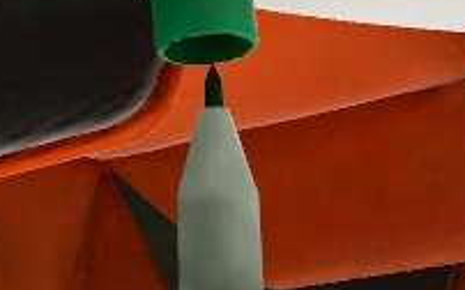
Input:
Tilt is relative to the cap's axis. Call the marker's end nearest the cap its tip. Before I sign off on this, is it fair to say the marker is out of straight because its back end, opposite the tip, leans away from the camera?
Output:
Yes
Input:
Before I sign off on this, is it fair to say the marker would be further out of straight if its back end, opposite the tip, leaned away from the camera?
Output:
Yes
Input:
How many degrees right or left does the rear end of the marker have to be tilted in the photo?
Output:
4° right.
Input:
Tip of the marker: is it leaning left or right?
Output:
Right.
